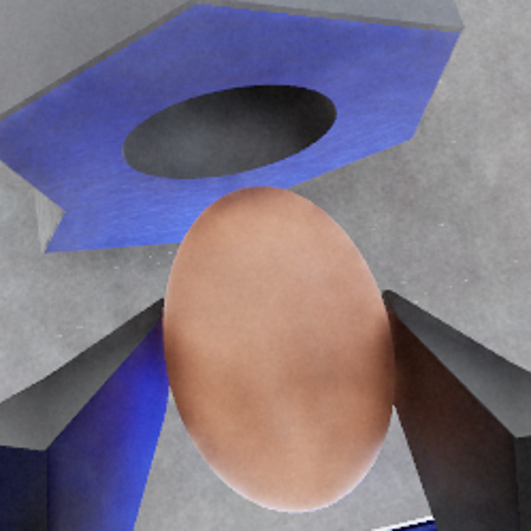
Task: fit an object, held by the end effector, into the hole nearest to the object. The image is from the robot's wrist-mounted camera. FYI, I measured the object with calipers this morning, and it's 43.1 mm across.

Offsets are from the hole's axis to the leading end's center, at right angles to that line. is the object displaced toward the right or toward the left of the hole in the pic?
toward the right
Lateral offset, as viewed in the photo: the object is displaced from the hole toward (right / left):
Right
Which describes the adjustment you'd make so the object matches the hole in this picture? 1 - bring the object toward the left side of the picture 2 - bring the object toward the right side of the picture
1
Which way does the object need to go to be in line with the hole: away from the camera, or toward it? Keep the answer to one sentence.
It needs to go away from the camera.
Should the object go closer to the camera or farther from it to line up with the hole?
Farther
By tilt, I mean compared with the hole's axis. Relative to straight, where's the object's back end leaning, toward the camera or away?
It's leaning toward the camera.
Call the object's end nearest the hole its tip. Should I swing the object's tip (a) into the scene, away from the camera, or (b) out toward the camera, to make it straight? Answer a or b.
b
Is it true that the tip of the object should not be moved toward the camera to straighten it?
No
